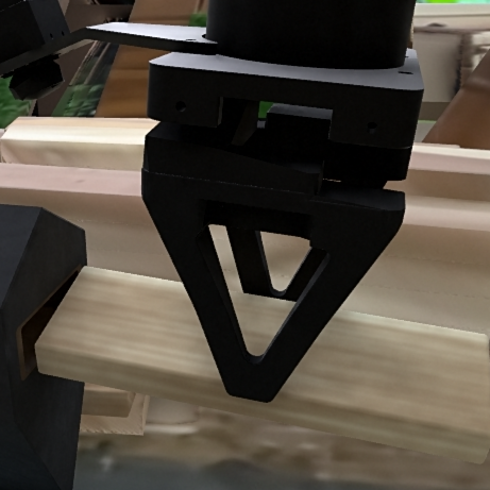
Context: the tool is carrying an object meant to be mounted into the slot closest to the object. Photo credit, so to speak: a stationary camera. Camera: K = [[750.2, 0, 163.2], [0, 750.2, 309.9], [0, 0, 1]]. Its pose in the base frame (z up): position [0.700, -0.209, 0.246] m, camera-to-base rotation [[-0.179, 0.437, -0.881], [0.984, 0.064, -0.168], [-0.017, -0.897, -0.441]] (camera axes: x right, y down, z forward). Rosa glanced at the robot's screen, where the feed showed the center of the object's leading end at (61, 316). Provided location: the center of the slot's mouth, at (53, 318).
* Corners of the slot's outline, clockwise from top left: (77, 268), (80, 309), (26, 374), (20, 328)
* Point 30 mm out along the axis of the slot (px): (132, 327)
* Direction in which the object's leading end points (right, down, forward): [-0.96, -0.17, 0.22]
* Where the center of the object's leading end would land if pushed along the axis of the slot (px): (56, 315)
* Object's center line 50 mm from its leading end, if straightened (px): (194, 331)
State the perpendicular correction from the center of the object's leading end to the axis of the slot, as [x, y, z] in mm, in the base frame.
[2.7, -0.2, 0.4]
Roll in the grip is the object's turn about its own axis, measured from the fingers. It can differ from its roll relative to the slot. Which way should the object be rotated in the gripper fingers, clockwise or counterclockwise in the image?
Clockwise
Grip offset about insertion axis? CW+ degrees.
-14.6°
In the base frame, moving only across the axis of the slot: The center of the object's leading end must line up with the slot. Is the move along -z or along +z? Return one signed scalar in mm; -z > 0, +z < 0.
-0.4
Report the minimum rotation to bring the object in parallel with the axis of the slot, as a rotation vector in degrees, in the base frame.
[4, 0, 0]
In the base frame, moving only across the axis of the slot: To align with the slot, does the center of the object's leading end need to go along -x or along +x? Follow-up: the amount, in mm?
+x, 2.7 mm
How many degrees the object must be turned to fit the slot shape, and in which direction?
12.6° clockwise
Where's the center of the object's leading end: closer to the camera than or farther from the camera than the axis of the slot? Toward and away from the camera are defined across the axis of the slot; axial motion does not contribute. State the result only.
Farther
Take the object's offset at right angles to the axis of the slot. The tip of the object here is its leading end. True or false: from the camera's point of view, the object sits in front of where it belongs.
False
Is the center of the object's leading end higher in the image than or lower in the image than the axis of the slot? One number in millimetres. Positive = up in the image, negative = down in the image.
0.9
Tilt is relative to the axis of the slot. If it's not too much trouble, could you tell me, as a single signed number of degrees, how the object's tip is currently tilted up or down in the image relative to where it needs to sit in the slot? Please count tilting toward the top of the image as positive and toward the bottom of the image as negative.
+3.9°
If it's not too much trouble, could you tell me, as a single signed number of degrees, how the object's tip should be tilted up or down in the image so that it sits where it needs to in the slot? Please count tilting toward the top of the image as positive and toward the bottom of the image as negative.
-3.9°
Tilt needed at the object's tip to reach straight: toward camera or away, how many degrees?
Away, 1.8°
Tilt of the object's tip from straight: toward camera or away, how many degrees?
Toward, 1.8°
